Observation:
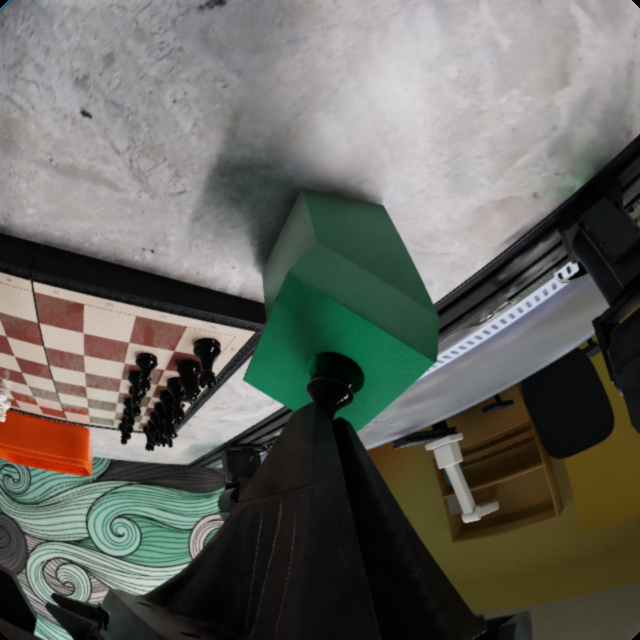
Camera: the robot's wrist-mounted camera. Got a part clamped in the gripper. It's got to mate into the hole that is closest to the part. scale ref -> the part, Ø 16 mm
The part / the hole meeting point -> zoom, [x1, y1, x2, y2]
[280, 320, 390, 430]
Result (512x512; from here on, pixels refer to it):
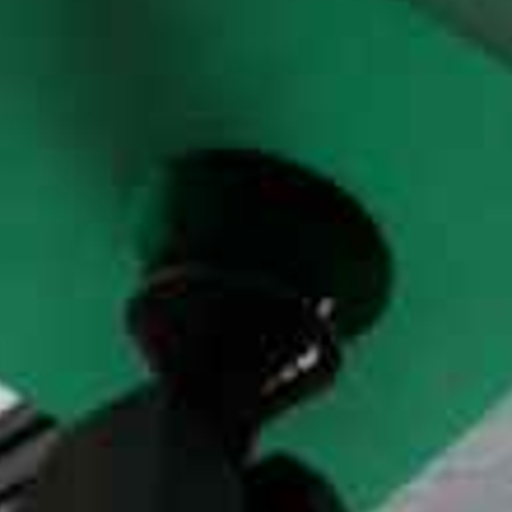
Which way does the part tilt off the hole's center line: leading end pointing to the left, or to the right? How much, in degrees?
left, 7°
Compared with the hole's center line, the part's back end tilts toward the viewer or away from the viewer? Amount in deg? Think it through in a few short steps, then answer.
Leading end at (245, 290)
10 mm back along its center line: (210, 416)
If it were straight, that would be at (200, 392)
The difference has a component of 22.1 px away from the viewer
At about 8.76 px/mm, that's 22.1 / 8.76 = 2.5 mm
Its back end leans asin(2.5 / 10) = 14° that way, so its leading end points toward the viewer
So: away, 14°
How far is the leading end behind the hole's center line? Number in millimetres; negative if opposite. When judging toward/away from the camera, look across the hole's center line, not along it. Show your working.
Leading end at (245, 290), hole at (259, 255)
Gap along the axis ≈ 3.4 mm
Pushed straight in, it lands at (259, 258)
Its miss has a component of 3.8 px away from the viewer
Scale that way ≈ 9.3 px/mm
Offset = 3.8 / 9.3 = 0.4 mm
So: 0.4
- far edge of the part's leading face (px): (224, 330)
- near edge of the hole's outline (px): (299, 163)
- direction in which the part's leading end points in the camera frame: [0.26, -0.76, 0.60]
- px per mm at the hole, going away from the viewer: 9.3
